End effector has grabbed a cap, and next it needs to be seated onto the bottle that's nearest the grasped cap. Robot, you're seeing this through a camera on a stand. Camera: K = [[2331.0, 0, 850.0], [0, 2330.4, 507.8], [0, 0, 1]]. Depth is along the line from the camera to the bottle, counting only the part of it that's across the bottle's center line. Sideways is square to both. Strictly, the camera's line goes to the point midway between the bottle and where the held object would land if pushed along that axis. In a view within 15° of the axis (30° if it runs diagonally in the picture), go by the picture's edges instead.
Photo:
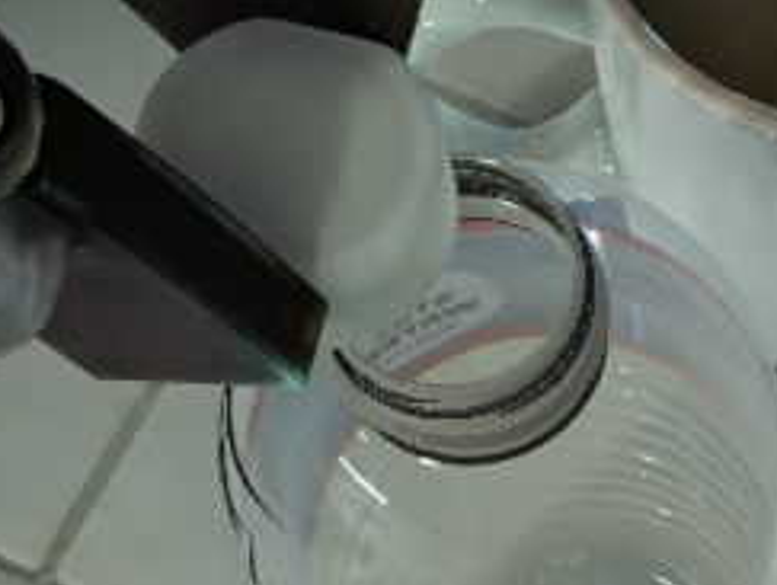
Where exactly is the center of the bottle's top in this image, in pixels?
[449, 269]
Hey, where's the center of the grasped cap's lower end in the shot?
[306, 212]
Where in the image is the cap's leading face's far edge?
[256, 85]
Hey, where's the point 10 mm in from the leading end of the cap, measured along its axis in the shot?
[291, 162]
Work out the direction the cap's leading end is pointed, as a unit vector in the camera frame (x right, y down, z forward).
[-0.10, 0.29, 0.95]
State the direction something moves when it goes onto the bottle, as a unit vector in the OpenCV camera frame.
[-0.04, 0.28, 0.96]
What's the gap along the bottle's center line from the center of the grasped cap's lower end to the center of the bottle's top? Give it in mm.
10.3 mm
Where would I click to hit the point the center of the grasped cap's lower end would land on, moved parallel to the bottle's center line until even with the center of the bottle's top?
[328, 258]
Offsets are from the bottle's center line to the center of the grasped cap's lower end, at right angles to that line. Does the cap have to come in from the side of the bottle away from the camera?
Yes
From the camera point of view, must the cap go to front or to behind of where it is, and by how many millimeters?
To front, 5.1 mm
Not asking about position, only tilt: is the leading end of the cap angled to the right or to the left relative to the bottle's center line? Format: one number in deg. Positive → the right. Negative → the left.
-3.6
